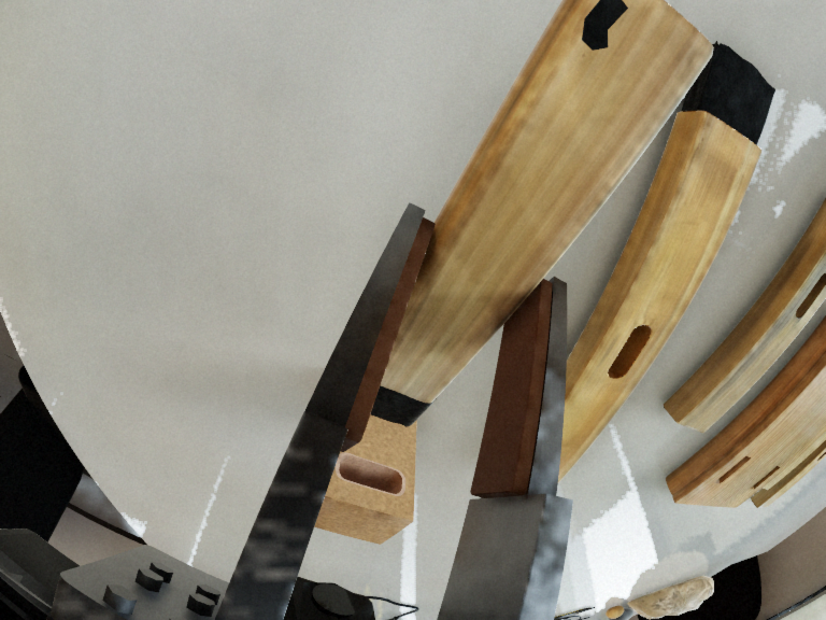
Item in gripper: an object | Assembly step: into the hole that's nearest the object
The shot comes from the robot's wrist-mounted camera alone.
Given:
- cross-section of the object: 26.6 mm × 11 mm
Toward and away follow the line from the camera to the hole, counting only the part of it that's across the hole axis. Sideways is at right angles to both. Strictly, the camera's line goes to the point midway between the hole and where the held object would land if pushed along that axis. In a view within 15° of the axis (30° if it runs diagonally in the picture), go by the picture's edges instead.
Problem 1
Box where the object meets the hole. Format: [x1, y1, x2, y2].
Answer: [210, 160, 670, 620]
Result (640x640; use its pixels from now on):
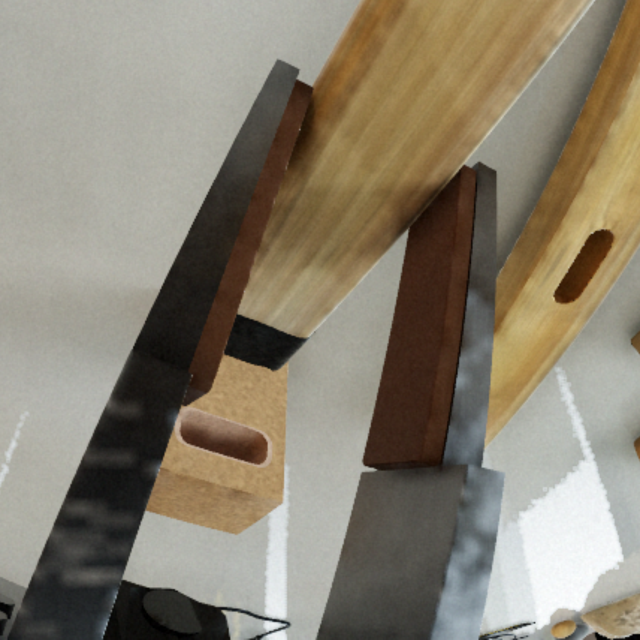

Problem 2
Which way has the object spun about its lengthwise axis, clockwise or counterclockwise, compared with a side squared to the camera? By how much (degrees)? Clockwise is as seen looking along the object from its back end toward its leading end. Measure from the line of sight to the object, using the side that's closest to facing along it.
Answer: 18 degrees counterclockwise

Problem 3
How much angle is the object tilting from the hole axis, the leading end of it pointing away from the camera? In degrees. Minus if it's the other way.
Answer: 11

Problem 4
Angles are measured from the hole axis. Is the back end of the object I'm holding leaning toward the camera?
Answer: Yes.

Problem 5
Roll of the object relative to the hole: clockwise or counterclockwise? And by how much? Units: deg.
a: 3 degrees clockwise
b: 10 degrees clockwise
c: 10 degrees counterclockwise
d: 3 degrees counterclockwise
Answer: a

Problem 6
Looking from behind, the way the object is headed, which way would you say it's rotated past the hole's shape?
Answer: Clockwise.

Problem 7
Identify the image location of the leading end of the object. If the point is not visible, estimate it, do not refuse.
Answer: [234, 340]

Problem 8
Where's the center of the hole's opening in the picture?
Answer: [225, 437]

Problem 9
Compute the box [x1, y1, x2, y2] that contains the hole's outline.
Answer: [179, 410, 267, 464]

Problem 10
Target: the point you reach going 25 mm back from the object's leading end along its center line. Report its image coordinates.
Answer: [273, 288]

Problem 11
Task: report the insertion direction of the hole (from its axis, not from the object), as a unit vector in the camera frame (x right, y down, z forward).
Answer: [-0.46, 0.72, 0.51]

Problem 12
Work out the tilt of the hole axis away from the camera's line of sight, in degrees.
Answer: 36

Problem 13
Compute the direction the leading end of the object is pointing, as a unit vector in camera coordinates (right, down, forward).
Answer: [-0.39, 0.63, 0.67]

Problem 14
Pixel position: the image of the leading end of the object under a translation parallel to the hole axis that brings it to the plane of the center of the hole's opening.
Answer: [185, 408]
